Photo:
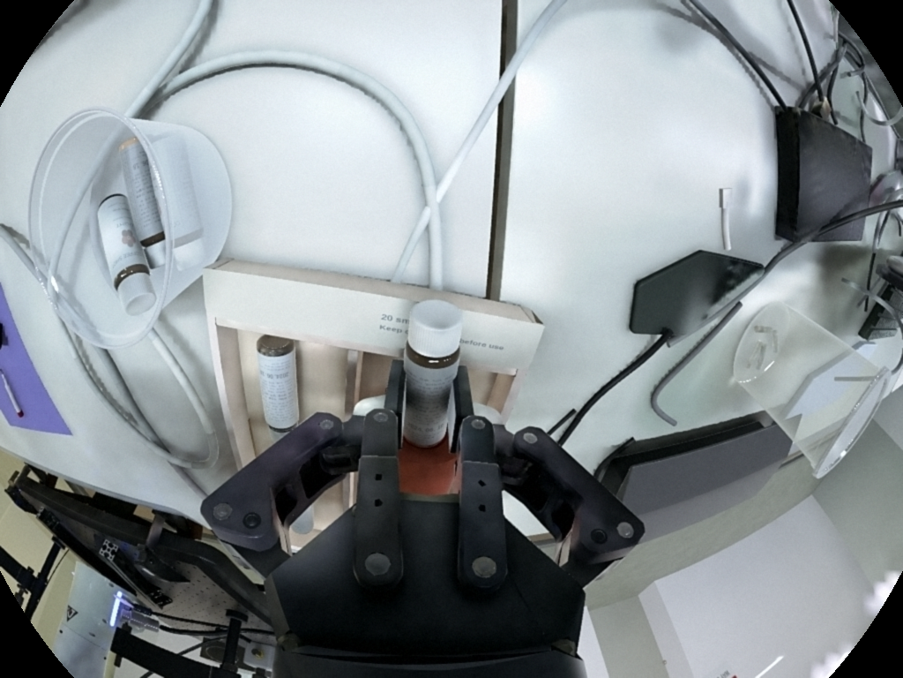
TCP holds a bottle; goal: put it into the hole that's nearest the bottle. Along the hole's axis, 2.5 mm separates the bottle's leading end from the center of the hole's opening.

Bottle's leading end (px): (423, 431)
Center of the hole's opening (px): (423, 431)
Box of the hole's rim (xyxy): [398, 415, 447, 449]
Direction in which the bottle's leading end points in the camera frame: [-0.12, 0.77, 0.63]
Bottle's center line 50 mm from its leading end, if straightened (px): (441, 353)
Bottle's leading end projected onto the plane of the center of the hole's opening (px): (422, 434)
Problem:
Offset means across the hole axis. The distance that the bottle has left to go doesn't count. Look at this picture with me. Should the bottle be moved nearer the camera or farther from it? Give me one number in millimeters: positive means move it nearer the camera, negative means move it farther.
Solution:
-2.3 mm
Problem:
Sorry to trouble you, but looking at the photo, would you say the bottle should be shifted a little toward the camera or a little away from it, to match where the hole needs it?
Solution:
away
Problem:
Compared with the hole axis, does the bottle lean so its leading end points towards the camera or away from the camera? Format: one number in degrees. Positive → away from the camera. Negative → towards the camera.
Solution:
11
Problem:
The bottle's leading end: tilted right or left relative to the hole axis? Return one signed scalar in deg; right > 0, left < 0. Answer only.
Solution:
4
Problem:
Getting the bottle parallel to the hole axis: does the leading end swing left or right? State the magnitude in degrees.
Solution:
Left, 4 degrees
